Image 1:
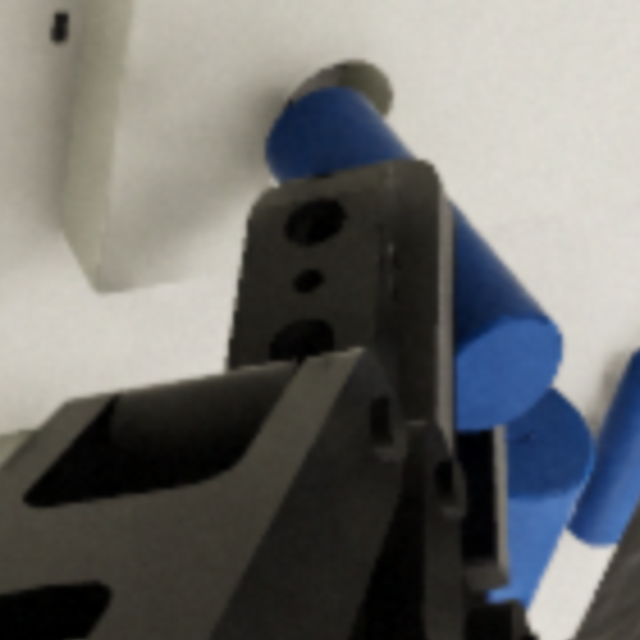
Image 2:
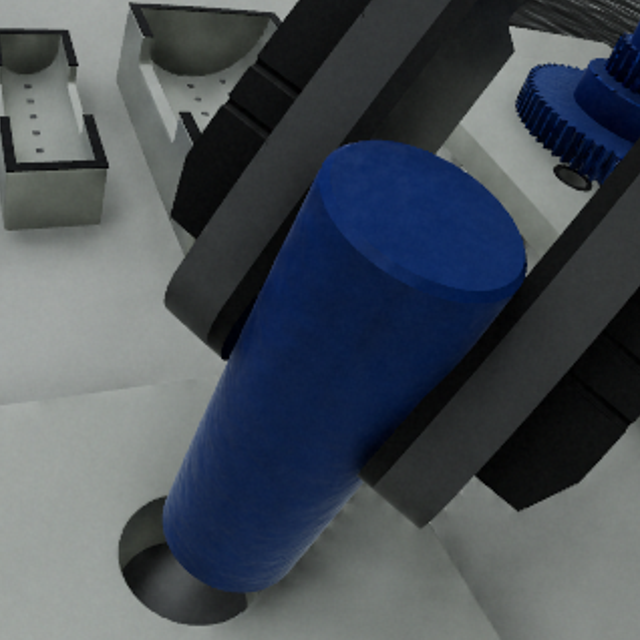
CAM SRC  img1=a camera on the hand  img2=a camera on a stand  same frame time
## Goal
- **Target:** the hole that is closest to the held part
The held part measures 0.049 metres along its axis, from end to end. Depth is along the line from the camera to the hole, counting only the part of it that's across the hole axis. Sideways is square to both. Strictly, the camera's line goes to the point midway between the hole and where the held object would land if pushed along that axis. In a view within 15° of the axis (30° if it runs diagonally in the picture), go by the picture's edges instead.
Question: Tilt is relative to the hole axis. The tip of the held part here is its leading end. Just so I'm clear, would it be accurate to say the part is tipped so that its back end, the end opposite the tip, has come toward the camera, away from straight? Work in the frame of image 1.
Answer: Yes
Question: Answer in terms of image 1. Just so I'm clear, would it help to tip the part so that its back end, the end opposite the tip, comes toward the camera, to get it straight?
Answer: No
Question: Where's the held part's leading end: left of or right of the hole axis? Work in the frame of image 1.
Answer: Left
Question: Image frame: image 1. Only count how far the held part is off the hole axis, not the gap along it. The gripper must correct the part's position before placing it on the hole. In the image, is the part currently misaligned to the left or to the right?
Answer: To the left
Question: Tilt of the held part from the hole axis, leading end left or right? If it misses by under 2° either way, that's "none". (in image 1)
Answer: none
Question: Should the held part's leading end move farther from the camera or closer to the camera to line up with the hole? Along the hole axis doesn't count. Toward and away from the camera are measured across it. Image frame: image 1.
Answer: Farther
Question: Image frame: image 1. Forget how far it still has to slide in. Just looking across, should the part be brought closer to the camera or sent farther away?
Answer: farther away
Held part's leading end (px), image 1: [321, 138]
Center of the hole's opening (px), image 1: [336, 115]
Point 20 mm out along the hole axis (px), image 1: [409, 207]
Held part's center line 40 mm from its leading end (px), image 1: [463, 326]
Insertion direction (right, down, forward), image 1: [-0.50, -0.60, 0.63]
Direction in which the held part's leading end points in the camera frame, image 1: [-0.45, -0.54, 0.72]
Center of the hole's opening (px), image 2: [193, 556]
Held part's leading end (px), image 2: [231, 529]
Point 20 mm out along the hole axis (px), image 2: [219, 460]
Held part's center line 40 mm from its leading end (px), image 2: [378, 293]
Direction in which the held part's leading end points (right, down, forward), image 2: [-0.45, 0.68, 0.58]
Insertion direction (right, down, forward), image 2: [-0.35, 0.74, 0.58]
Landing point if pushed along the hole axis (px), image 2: [225, 544]
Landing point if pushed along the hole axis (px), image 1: [308, 121]
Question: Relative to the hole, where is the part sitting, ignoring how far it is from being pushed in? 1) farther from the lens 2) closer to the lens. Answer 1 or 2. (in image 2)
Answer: 1
